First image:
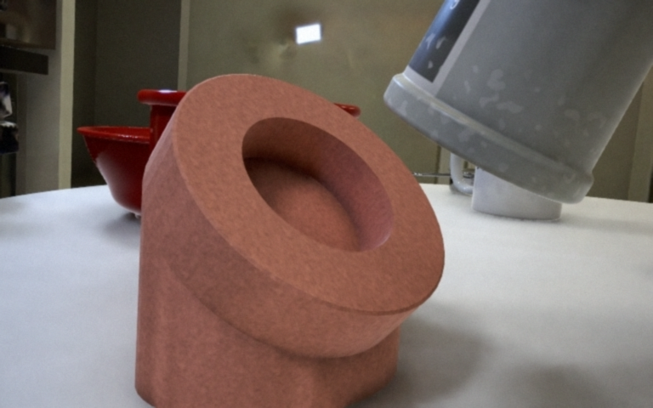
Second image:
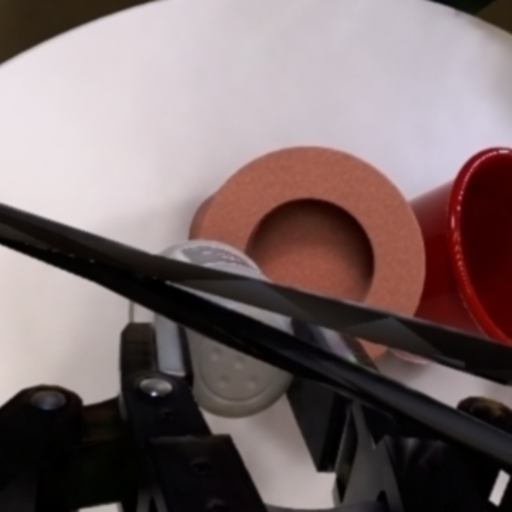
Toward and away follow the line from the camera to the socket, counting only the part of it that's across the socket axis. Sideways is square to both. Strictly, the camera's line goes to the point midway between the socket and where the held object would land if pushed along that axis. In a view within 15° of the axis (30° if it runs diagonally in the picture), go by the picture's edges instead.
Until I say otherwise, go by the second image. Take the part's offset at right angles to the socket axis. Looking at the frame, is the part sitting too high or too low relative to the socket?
Too low
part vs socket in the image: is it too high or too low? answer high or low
low
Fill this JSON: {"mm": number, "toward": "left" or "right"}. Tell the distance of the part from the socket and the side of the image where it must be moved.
{"mm": 30.7, "toward": "right"}
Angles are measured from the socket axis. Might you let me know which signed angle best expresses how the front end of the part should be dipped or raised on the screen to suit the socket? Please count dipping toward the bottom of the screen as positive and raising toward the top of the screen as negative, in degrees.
-4°
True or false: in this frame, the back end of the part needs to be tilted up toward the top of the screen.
False
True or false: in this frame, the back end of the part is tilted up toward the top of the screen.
True
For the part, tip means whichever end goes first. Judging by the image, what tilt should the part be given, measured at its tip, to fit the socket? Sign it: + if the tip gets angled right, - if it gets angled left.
20°
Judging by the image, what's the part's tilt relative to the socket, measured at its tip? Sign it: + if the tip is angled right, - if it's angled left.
-20°
